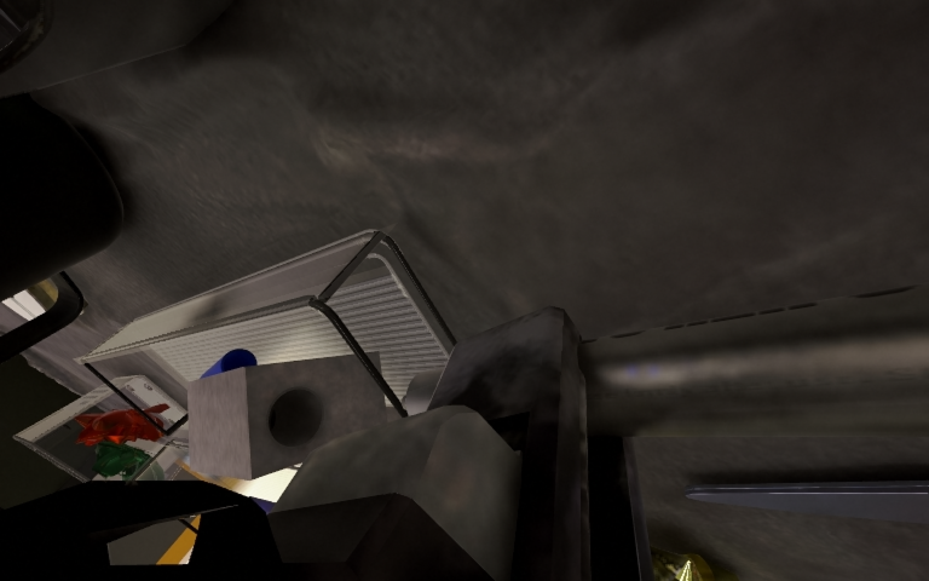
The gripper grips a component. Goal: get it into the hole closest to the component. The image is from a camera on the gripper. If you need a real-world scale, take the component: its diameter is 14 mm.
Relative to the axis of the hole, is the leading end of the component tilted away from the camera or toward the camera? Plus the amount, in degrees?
3° away
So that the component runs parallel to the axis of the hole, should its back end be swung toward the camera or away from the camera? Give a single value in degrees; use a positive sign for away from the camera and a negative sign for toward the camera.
3
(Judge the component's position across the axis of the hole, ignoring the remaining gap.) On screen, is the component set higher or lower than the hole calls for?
higher
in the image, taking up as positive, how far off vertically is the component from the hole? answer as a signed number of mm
+1.6 mm
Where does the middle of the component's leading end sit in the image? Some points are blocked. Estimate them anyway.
(404, 402)
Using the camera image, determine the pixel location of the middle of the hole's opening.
(296, 417)
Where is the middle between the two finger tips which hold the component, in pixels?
(536, 374)
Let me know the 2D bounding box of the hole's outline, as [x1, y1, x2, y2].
[268, 389, 322, 446]
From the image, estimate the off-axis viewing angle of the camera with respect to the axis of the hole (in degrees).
27
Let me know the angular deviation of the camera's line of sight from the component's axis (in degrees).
38
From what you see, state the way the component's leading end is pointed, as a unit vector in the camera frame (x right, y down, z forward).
[-0.73, 0.25, 0.63]
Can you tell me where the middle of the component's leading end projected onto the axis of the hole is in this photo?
(406, 409)
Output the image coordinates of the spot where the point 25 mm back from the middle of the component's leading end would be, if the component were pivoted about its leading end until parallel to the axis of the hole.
(494, 395)
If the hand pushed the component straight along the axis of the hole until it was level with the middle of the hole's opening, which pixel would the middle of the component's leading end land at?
(294, 411)
